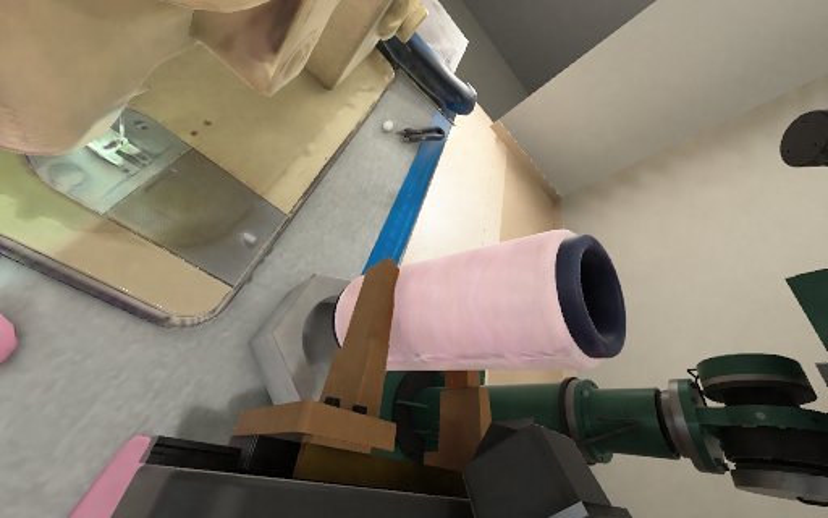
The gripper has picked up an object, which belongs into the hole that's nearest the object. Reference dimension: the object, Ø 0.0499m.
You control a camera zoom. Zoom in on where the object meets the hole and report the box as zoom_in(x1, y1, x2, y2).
zoom_in(190, 88, 620, 518)
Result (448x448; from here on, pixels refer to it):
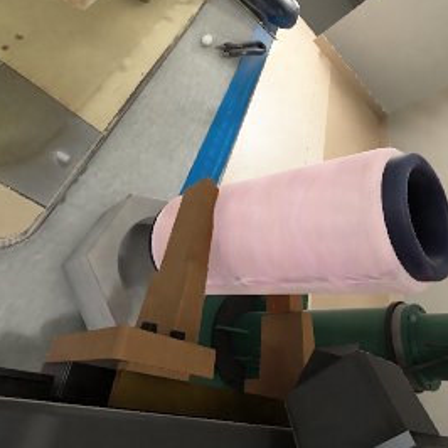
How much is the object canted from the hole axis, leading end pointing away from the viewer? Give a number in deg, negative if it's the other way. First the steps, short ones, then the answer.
If it were straight, the object would be seen about 35° from end-on
It's seen about 32° from end-on
Its rear end leans 35 - 32 = 3° toward the viewer, so its leading end points away from the viewer
So: 3
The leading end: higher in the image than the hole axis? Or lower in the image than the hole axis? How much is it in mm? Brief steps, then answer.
Leading end at [190, 242], hole at [162, 259]
Gap along the axis ≈ 24.4 mm
Pushed straight in, it lands at [166, 250]
Its miss has a component of 7.9 px toward the top of the picture
Scale that way ≈ 1.78 px/mm
Offset = 7.9 / 1.78 = 4.4 mm
So: higher, 4.4 mm
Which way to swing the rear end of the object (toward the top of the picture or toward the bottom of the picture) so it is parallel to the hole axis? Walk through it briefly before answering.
Leading end at [190, 242]
50 mm back along its center line: [255, 234]
If it were straight, that would be at [258, 220]
The difference has a component of 12.8 px toward the bottom of the picture
At about 2.49 px/mm, that's 12.8 / 2.49 = 5.1 mm
Its rear end leans asin(5.1 / 50) = 6° that way, so its leading end points toward the top of the picture
So: up
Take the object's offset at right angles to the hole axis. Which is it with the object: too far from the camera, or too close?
Too far from the camera, 4.1 mm.
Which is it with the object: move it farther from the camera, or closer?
Move it closer to the camera, 4.1 mm.
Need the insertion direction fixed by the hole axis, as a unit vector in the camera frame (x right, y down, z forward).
[-0.65, 0.32, 0.68]
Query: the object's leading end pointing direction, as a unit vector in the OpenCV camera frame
[-0.63, 0.21, 0.74]
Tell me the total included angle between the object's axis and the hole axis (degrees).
7 deg
